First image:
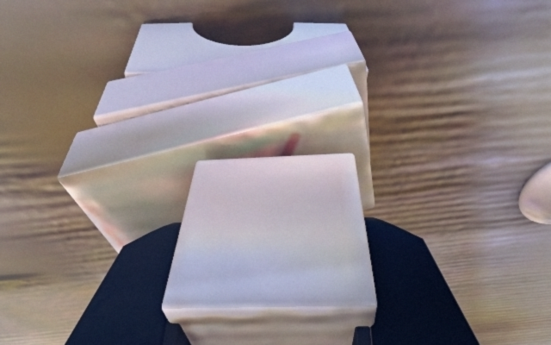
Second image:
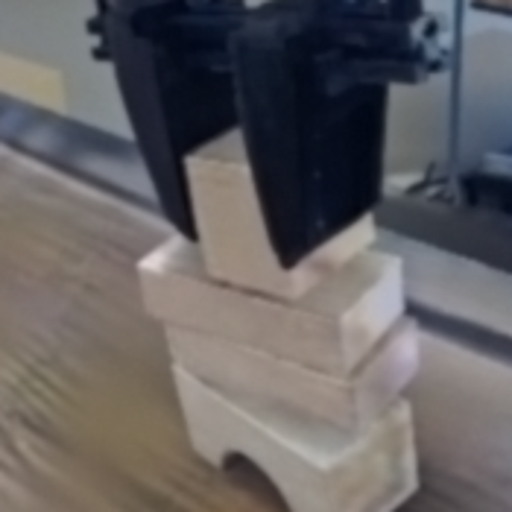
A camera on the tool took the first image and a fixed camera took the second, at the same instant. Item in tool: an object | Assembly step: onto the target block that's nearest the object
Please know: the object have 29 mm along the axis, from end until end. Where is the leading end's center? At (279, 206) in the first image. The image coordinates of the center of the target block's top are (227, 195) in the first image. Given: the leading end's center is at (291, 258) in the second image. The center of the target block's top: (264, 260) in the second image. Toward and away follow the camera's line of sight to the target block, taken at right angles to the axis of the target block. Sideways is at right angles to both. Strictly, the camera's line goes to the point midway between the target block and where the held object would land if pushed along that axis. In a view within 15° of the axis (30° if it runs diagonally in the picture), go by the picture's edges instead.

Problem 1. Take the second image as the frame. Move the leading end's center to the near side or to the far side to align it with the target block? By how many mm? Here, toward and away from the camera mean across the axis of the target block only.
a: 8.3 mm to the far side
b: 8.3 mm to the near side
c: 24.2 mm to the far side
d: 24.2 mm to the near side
a
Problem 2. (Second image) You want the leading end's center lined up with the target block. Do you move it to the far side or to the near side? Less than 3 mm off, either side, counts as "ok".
Far side
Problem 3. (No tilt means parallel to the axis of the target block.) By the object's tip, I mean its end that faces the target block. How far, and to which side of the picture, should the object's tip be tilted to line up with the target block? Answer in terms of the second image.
6° to the left
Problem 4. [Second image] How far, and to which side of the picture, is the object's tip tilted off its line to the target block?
6° to the right
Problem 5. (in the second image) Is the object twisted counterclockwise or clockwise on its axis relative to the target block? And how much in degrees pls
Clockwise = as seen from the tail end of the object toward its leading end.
Clockwise, 8 degrees
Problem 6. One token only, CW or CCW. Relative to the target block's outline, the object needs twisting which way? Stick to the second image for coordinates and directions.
CCW
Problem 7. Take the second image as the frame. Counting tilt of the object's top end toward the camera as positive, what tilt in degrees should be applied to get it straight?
4°
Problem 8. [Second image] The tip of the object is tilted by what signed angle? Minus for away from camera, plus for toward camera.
+4°
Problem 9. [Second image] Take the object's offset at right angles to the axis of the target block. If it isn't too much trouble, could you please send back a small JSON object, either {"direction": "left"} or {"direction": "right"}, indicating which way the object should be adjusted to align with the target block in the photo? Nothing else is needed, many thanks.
{"direction": "left"}
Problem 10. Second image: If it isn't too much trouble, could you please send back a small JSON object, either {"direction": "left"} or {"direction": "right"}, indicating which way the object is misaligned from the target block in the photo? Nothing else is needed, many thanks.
{"direction": "right"}
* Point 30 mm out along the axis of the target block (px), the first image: (227, 333)
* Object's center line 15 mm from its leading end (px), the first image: (277, 272)
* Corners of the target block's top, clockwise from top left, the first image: (53, 178), (364, 101), (376, 209), (125, 264)
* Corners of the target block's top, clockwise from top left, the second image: (135, 264), (207, 210), (402, 257), (338, 321)
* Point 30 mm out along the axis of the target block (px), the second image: (252, 140)
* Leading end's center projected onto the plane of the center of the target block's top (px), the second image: (293, 274)
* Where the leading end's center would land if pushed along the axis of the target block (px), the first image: (278, 192)
